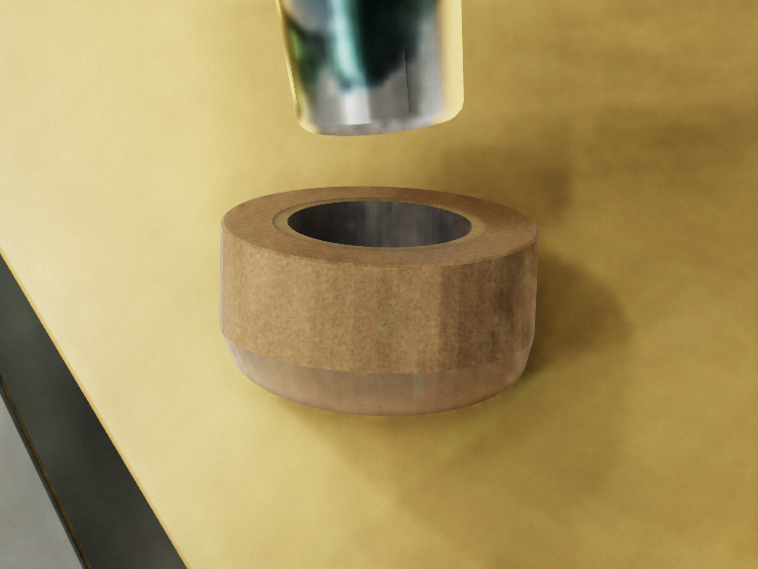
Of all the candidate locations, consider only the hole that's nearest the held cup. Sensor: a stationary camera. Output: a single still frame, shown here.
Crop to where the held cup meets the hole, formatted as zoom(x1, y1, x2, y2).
zoom(210, 0, 580, 370)
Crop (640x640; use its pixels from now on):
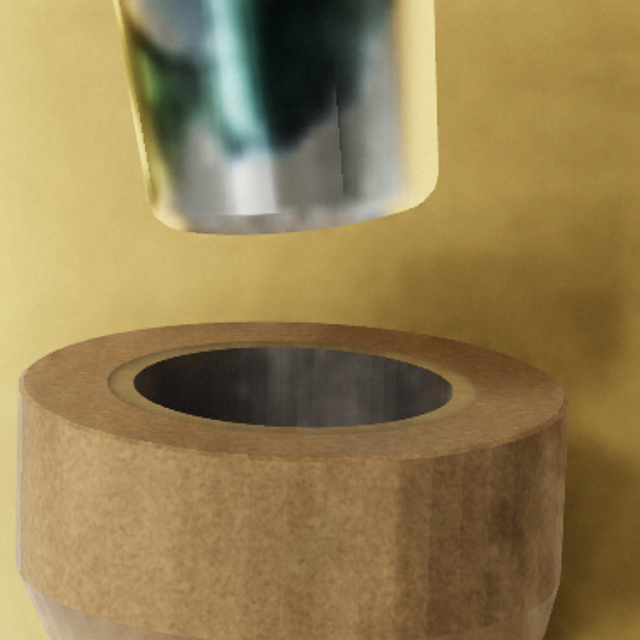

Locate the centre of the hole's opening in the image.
(293, 386)

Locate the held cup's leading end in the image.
(295, 212)

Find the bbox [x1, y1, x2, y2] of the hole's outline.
[134, 347, 452, 427]

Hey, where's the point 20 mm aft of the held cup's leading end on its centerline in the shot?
(284, 100)

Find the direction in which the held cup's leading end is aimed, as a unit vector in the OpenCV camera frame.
[0.10, 0.97, 0.22]

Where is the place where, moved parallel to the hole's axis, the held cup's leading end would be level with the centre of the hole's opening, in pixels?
(290, 385)

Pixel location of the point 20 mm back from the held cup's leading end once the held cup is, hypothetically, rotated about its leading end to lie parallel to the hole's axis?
(299, 101)

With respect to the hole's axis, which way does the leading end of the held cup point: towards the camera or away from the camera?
towards

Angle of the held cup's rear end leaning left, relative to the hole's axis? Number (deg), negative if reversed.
+7

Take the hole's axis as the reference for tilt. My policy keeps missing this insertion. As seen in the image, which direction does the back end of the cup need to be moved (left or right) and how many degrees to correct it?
Right, 7 degrees

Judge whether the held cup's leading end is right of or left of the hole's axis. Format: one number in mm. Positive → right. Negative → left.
-0.6

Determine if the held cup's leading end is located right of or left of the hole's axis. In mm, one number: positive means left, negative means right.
+0.6

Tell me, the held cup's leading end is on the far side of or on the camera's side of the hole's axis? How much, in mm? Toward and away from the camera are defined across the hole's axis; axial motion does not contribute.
0.2 mm to the far side
